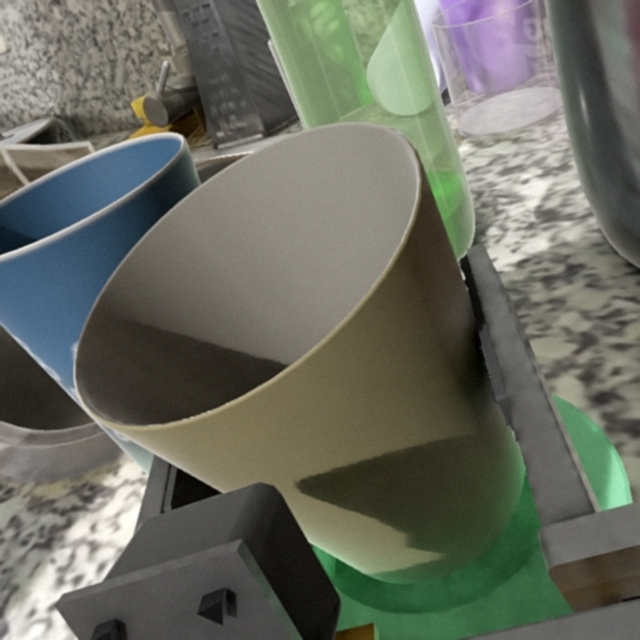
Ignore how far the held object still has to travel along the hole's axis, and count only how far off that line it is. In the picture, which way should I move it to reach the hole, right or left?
left

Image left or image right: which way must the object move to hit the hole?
Image left

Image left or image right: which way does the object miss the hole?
Image right

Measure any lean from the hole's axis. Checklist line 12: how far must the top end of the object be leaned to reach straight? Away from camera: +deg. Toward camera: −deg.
7°

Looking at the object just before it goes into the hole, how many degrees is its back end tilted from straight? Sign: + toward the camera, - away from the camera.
+7°

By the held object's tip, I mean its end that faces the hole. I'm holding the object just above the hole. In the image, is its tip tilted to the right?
Yes

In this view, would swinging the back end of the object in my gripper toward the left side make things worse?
Yes
